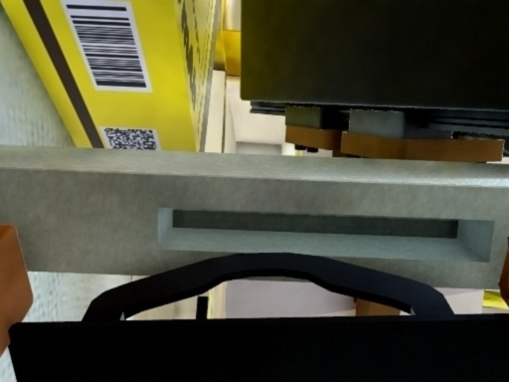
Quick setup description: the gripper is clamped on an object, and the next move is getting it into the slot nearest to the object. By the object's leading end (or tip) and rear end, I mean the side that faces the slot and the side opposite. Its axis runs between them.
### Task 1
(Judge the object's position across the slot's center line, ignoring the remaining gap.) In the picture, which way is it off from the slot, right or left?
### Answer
left
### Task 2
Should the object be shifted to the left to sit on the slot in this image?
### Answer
No
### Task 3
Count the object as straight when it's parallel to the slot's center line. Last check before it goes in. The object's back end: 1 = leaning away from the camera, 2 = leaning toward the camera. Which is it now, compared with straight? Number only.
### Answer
1
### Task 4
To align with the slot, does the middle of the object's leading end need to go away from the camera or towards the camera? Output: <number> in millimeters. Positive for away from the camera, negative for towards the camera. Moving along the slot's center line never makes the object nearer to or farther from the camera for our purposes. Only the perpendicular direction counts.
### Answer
-1.0
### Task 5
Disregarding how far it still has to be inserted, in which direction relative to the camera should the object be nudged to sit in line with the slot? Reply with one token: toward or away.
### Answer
toward
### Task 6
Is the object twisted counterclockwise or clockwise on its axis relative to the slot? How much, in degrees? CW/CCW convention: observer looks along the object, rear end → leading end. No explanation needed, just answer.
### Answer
3° counterclockwise
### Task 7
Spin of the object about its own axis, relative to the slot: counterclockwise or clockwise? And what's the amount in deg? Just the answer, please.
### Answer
3° counterclockwise
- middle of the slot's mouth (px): (324, 235)
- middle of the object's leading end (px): (265, 256)
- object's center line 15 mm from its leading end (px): (266, 309)
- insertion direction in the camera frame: [0.01, -0.18, 0.98]
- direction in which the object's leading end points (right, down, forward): [0.00, -0.38, 0.92]
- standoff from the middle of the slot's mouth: 1.2 mm
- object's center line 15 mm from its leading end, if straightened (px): (265, 289)
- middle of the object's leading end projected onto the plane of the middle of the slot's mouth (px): (265, 254)
